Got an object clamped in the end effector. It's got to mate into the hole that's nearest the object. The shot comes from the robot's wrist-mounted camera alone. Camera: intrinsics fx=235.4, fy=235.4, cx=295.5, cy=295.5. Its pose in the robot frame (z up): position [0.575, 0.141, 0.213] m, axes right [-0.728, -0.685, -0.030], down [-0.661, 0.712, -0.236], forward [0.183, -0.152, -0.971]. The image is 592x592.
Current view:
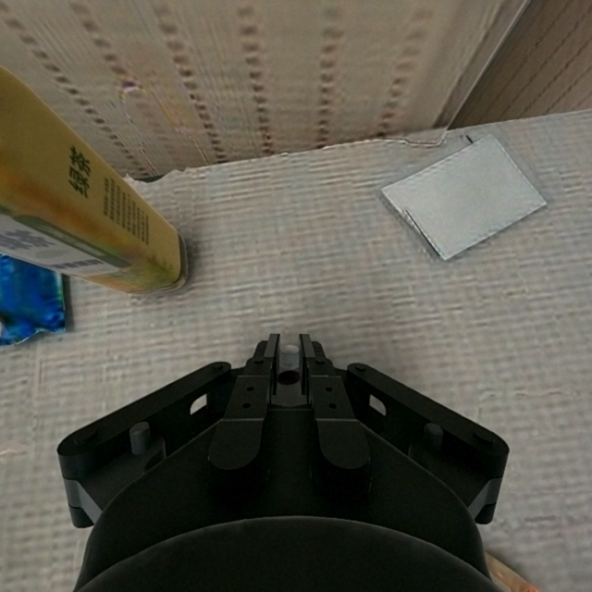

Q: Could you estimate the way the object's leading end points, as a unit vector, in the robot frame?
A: [-0.58, 0.67, -0.47]
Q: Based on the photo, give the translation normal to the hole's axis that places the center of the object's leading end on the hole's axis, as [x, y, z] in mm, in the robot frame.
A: [0.9, 1.4, 0.5]
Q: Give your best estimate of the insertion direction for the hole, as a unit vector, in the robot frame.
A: [-0.66, 0.58, -0.49]
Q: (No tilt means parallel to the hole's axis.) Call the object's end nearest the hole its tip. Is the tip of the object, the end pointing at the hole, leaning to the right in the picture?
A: No
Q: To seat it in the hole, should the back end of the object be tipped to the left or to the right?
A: left
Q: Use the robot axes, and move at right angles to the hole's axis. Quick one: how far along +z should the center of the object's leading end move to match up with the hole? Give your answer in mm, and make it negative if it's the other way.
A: +0.5
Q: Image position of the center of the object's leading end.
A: (289, 363)
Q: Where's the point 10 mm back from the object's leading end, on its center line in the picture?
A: (289, 350)
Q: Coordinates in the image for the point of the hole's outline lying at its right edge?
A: (299, 375)
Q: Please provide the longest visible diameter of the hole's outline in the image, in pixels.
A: 23
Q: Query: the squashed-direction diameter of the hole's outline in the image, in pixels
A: 13
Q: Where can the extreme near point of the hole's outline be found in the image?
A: (289, 384)
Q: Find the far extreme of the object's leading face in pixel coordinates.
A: (288, 358)
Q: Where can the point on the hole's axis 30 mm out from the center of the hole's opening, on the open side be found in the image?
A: (283, 336)
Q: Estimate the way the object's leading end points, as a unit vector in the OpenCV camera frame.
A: [-0.03, 0.97, 0.25]
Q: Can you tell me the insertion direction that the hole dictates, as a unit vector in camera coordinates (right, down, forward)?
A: [0.10, 0.96, 0.27]
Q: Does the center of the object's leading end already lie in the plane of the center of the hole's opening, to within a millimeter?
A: No
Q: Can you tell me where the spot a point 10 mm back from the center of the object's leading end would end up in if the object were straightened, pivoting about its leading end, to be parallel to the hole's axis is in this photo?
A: (287, 350)
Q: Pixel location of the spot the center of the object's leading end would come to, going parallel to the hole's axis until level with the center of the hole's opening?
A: (291, 376)
